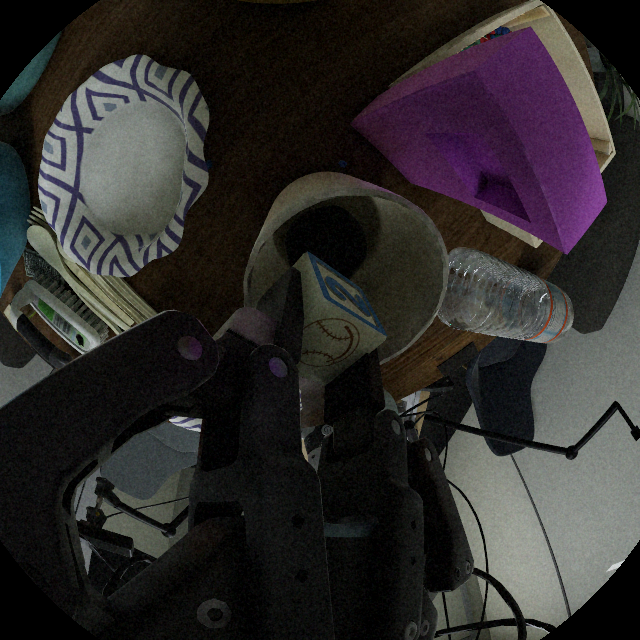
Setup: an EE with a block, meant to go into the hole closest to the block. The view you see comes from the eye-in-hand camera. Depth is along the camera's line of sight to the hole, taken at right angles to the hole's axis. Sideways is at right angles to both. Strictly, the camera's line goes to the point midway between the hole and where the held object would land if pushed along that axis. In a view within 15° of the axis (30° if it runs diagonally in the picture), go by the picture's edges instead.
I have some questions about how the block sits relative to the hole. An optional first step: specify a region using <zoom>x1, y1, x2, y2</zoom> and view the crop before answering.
<zoom>280, 10, 630, 360</zoom>
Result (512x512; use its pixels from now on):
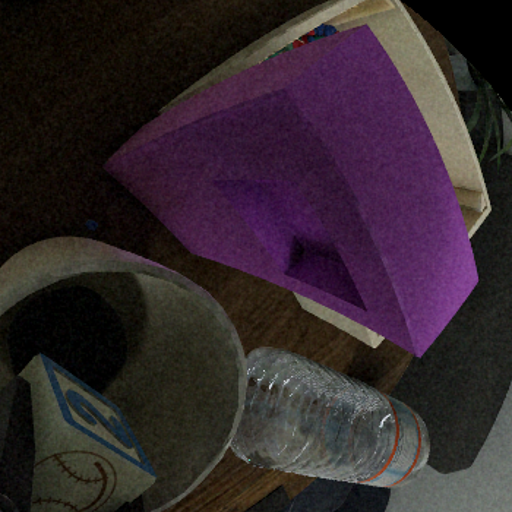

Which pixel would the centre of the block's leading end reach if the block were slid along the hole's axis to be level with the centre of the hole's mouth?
(286, 220)

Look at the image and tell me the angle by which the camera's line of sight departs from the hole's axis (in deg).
67°

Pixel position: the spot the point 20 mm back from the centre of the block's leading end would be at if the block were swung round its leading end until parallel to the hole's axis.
(42, 468)

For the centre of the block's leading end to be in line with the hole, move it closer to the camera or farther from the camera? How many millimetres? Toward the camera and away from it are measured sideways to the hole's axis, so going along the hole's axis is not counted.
Farther, 6.8 mm

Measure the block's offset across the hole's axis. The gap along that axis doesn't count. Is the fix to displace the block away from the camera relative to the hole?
Yes

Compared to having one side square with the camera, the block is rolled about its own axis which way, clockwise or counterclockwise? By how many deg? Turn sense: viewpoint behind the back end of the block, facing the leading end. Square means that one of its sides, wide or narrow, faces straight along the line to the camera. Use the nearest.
Clockwise, 36°

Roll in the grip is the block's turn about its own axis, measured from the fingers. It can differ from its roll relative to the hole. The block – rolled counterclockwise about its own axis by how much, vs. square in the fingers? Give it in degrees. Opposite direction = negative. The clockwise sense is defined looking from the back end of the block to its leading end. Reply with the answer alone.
-8

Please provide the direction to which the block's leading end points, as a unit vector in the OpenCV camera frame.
[0.64, -0.65, -0.40]

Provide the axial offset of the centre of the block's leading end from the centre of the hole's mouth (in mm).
63.1 mm

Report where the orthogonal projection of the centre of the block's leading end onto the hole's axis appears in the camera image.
(111, 416)

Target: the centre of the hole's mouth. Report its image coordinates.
(288, 237)

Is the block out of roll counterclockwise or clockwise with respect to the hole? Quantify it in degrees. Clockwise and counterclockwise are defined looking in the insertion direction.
Clockwise, 8°
